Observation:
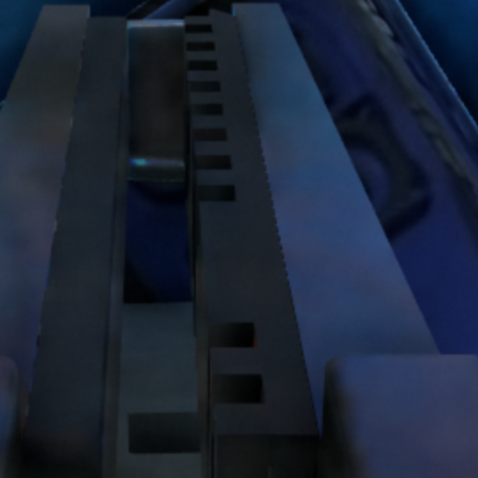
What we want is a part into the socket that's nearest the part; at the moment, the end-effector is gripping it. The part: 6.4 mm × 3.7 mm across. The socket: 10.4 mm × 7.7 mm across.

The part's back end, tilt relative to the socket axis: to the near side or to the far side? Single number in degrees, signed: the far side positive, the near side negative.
-0.6
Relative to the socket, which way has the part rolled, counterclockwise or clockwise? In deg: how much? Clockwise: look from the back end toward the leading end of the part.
7.9 degrees counterclockwise
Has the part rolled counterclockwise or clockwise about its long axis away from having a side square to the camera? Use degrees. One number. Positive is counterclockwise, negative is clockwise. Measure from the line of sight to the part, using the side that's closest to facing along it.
9.3
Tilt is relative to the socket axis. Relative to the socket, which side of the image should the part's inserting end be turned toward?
Right
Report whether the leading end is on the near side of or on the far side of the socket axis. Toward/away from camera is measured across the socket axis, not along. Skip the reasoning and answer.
Far side
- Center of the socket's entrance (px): x=193, y=431
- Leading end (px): x=161, y=178
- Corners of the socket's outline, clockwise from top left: x=127, y=413, x=253, y=410, x=263, y=451, x=127, y=454
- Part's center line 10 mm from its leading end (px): x=162, y=54
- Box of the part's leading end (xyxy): [119, 171, 205, 185]
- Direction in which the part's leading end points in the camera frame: [0.00, 0.99, 0.17]
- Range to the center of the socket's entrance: 10.4 cm
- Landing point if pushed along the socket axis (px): x=167, y=412
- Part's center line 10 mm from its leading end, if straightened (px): x=158, y=54
